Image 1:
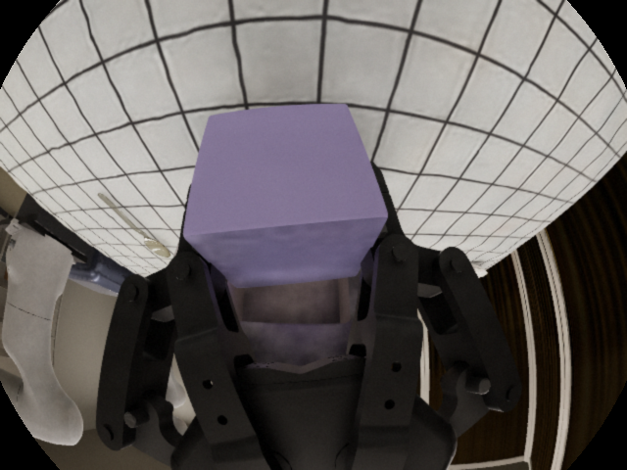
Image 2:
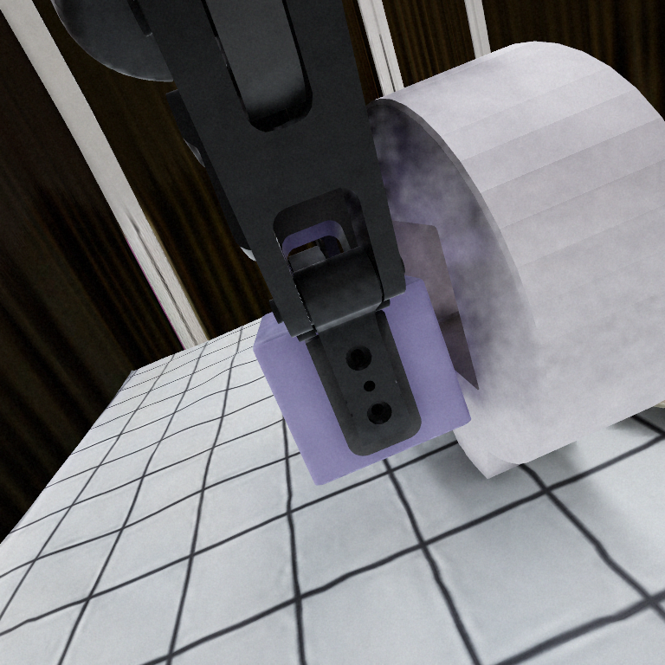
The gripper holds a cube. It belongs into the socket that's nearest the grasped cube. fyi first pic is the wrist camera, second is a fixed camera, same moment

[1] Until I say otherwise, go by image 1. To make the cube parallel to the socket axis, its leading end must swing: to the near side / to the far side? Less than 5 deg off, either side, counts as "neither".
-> neither
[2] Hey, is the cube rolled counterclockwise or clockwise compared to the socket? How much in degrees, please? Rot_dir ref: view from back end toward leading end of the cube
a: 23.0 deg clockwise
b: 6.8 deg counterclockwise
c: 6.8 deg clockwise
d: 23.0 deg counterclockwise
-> b
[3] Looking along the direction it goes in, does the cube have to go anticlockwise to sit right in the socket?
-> No
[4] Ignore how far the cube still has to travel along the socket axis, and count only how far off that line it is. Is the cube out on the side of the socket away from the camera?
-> Yes
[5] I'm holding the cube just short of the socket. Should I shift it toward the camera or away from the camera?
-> I should shift it toward the camera.
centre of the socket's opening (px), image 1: (287, 266)
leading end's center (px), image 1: (291, 233)
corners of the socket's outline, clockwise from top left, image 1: (236, 217), (344, 218), (350, 323), (223, 319)
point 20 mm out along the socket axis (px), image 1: (283, 248)
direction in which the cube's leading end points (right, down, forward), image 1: [-0.03, 0.46, 0.89]
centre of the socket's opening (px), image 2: (421, 294)
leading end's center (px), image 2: (419, 334)
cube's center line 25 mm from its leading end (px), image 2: (353, 362)
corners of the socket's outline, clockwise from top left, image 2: (375, 218), (436, 226), (480, 391), (412, 332)
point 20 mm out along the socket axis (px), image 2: (365, 317)
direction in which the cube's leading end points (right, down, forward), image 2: [0.92, -0.39, 0.03]
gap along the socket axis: 4.1 mm
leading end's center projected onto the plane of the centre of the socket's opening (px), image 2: (430, 329)
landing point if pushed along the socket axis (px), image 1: (291, 237)
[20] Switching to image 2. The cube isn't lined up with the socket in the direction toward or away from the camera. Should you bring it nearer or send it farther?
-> Nearer
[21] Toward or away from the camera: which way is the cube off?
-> Away from the camera
